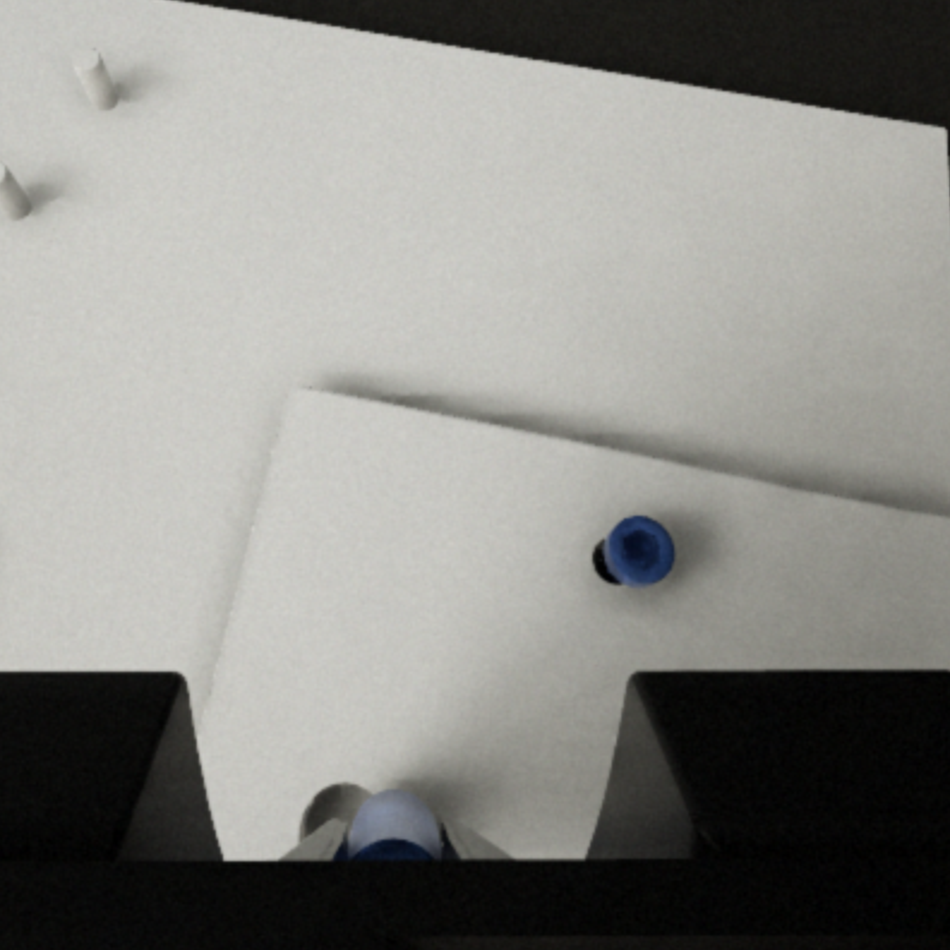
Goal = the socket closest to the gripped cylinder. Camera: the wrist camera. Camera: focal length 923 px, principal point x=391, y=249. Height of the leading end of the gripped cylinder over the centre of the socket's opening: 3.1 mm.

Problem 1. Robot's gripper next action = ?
Tilt the gripped cylinder's rear end 3° up in the image, pivoting on its leading end. Move the gripped cylinder 9.3 mm left. Then slide it straight in.

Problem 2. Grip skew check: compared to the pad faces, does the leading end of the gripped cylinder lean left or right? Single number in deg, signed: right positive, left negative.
0
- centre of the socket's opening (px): x=344, y=836
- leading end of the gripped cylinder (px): x=395, y=838
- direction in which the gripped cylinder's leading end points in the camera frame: [0.01, 0.40, 0.92]
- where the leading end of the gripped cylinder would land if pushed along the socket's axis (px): x=395, y=837
